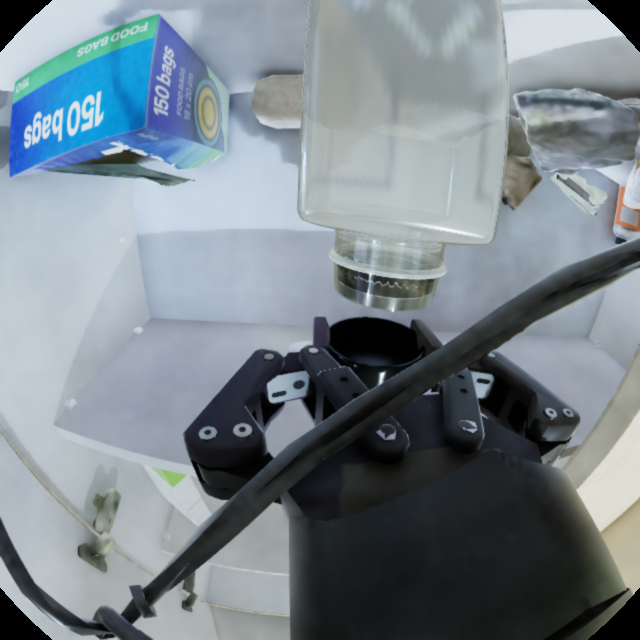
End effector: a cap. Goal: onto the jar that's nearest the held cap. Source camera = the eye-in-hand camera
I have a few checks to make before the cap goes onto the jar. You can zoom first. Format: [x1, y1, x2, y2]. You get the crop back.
[270, 210, 480, 420]
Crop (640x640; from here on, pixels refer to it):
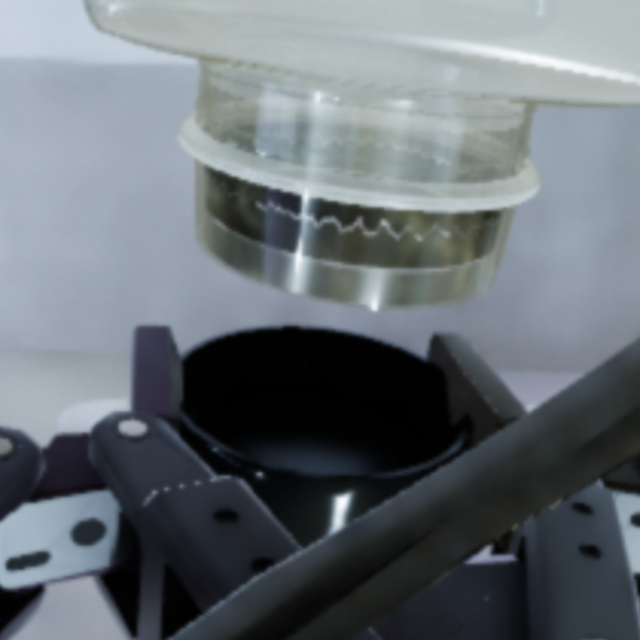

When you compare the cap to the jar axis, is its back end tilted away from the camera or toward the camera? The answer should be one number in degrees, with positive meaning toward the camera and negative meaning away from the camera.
1.0
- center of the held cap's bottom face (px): (321, 390)
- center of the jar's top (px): (347, 245)
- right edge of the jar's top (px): (496, 268)
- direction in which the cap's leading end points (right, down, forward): [0.03, -0.90, -0.43]
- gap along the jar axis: 2.71 cm
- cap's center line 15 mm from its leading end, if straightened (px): (309, 461)
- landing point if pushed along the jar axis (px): (343, 243)
